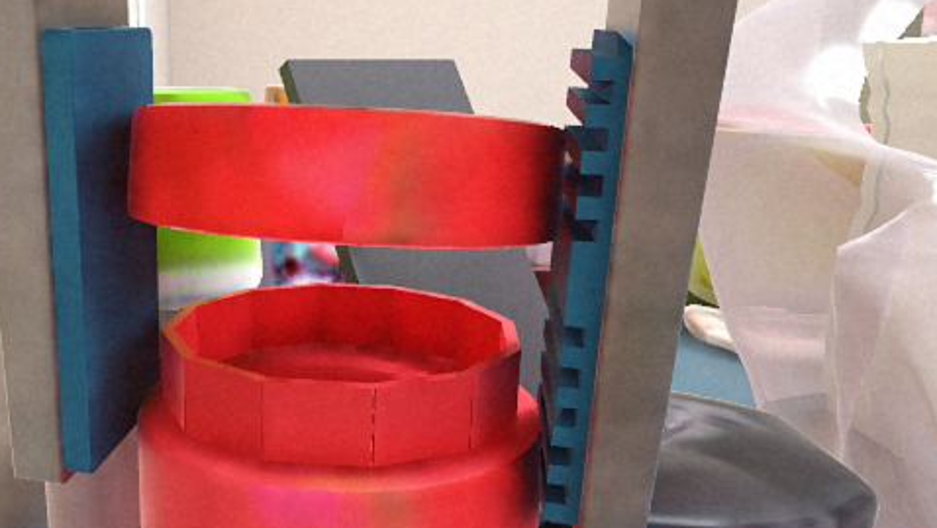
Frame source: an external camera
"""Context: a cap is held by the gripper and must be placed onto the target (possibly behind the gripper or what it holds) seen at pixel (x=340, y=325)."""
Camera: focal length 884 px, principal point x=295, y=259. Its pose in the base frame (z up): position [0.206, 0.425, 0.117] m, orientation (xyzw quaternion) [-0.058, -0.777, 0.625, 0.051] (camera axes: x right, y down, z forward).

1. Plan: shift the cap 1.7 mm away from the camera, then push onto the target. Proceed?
No. Tilt the cap's rear end 2 degrees left and 6 degrees toward the camera, pivoting on its lower end. Then make that move, and push it straight on.

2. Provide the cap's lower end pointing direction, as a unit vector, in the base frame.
[0.06, 0.09, -0.99]

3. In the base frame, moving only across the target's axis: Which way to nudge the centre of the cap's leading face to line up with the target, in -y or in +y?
-y

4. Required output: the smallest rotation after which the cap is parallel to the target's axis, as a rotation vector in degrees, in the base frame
[-5, 3, 0]

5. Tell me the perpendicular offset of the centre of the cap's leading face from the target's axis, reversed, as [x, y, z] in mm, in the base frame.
[-0.5, -1.6, 0.0]

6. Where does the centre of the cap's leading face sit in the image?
x=341, y=226

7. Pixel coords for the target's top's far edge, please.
x=341, y=283

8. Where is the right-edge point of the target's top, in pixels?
x=518, y=329

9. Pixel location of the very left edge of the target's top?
x=165, y=321

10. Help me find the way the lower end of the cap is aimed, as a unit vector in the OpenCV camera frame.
[-0.05, 0.99, 0.11]

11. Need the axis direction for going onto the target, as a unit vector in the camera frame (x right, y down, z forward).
[-0.01, 0.98, 0.21]

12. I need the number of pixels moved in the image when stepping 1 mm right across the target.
8.6

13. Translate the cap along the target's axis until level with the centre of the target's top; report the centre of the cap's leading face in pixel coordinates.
x=339, y=329
